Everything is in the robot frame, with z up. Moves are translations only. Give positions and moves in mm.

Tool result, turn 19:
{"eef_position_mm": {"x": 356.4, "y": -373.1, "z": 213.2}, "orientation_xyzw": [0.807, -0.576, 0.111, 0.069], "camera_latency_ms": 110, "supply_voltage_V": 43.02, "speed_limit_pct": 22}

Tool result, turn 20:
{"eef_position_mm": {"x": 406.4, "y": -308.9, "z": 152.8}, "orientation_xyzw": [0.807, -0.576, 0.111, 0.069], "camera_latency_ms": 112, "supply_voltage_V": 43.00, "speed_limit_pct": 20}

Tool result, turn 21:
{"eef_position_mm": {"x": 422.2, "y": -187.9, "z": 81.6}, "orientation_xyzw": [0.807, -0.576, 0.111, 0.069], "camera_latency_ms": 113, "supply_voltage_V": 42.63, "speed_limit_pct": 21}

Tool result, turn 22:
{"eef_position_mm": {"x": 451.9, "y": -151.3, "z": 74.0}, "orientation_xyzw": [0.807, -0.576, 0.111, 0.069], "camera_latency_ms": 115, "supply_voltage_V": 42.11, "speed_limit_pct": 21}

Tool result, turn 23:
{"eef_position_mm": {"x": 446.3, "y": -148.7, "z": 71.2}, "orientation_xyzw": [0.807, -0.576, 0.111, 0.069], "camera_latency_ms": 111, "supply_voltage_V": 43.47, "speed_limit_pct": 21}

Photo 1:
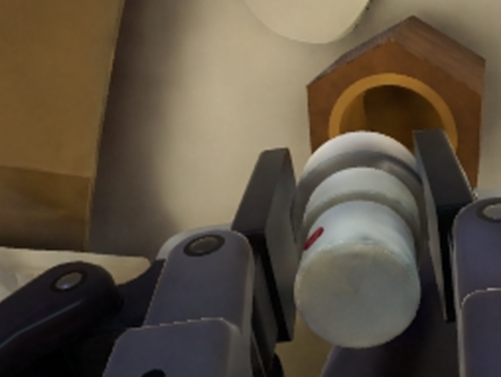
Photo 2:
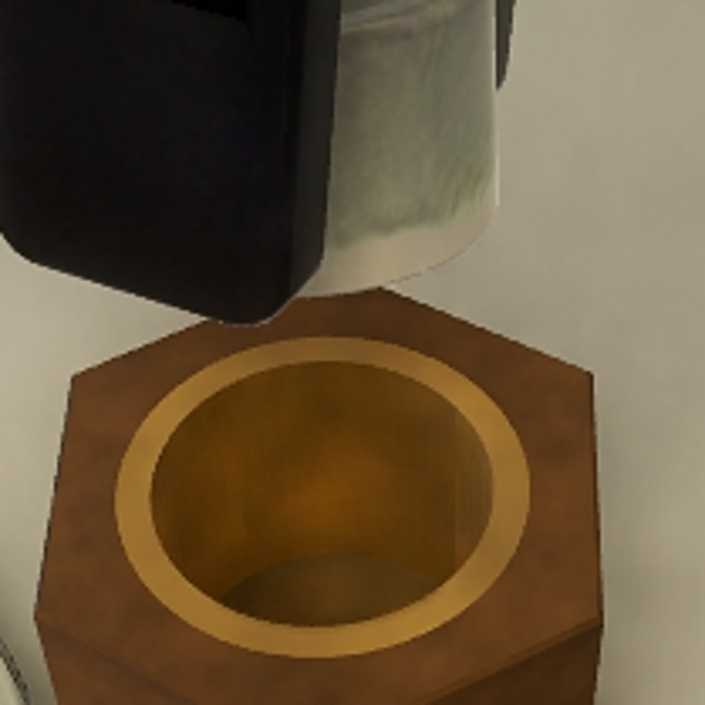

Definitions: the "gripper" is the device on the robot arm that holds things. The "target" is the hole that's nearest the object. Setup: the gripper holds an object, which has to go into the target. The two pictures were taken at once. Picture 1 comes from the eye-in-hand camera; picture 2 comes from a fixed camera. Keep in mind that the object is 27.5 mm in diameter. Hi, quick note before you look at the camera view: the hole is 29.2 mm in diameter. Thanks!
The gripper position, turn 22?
{"x": 451.9, "y": -151.3, "z": 74.0}

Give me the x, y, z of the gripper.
{"x": 446.3, "y": -148.7, "z": 71.2}
